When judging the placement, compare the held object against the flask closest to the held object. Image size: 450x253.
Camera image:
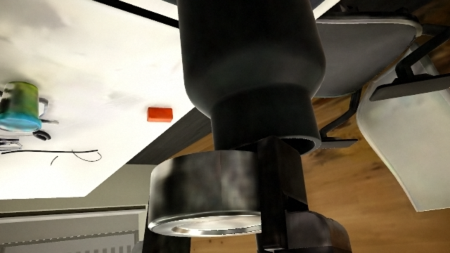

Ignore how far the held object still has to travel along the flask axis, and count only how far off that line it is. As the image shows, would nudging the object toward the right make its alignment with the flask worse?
No
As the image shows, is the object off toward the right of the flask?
No
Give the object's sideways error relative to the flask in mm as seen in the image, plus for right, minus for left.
-22.7 mm
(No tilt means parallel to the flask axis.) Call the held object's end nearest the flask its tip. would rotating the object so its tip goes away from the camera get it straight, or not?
no
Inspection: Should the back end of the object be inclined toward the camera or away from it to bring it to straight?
The back end should be inclined 7° away from the camera.
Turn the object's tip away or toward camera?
toward
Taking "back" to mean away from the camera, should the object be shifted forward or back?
back
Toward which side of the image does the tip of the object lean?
Right
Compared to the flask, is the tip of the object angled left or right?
Right.
